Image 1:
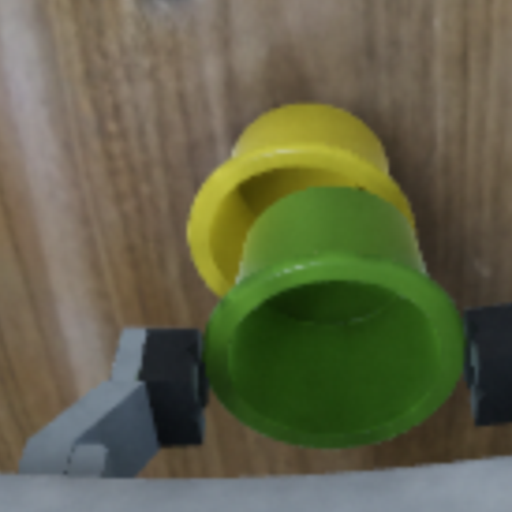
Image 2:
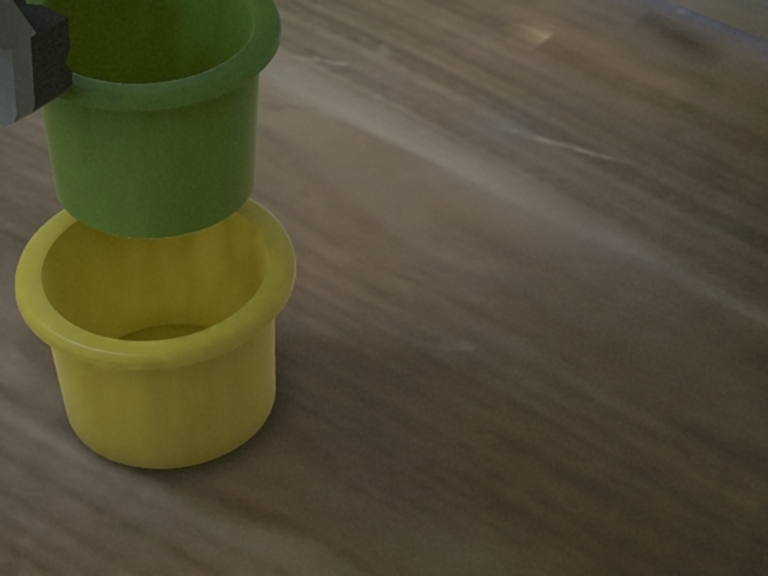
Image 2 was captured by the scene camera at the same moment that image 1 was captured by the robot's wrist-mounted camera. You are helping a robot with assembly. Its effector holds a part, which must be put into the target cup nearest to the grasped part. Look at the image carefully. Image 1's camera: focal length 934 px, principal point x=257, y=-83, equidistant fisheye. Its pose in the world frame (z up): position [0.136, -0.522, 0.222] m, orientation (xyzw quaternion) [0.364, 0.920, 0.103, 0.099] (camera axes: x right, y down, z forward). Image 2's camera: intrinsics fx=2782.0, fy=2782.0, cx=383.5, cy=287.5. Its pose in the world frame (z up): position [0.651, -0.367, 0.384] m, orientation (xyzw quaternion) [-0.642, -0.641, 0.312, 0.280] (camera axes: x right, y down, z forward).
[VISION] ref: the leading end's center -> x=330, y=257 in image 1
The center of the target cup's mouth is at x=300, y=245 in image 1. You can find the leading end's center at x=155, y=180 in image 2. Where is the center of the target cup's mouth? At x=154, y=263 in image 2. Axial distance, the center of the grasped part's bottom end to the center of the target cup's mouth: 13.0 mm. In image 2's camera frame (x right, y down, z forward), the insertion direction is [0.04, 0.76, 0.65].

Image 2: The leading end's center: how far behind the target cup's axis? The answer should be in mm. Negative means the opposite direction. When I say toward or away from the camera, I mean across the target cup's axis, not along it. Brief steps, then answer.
Image 2: leading end at x=155, y=180, target cup at x=154, y=263
Image 1: leading end at x=330, y=257, target cup at x=300, y=245
Let g be the gap along the axis, d the offset away from image 2's camera, and s the offset to the right in image 2
s ≈ 2.2 mm
In image 2 it looks 16.1 mm out along the axis: 0.77 g + 0.64 d = 16.1
In image 1 it looks 2.0 mm out along the axis: 0.58 g - 0.68 d + 0.44 s = 2.0
Solving: g = 13.0 mm, d = 9.5 mm
Answer: 9.5
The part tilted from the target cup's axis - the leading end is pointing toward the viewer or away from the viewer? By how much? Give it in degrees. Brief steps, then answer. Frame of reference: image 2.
Leading end at x=155, y=180
30 mm back along its center line: x=146, y=51
If it were straight, that would be at x=140, y=55
The difference has a component of 4.1 px away from the viewer
At about 3.07 px/mm, that's 4.1 / 3.07 = 1.3 mm
Its rear end leans asin(1.3 / 30) = 2° that way, so its leading end points toward the viewer
Answer: Toward, 2°
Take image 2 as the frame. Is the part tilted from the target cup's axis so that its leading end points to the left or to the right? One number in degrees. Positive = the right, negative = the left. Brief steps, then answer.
Leading end at x=155, y=180
30 mm back along its center line: x=146, y=51
If it were straight, that would be at x=140, y=55
The difference has a component of 6.8 px to the right
At about 5.32 px/mm, that's 6.8 / 5.32 = 1.3 mm
Its rear end leans asin(1.3 / 30) = 2° that way, so its leading end points to the left
Answer: -2
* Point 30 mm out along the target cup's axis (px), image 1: x=291, y=325
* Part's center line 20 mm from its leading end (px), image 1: x=332, y=312
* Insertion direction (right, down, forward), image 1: [0.11, -0.26, 0.96]
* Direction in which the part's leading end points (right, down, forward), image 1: [0.05, -0.25, 0.97]
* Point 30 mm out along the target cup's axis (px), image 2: x=139, y=142
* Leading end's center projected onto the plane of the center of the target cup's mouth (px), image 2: x=161, y=232
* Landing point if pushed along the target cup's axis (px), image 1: x=332, y=226
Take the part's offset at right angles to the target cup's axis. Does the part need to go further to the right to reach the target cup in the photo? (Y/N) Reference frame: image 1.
N
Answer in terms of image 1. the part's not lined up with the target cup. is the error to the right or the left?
to the right
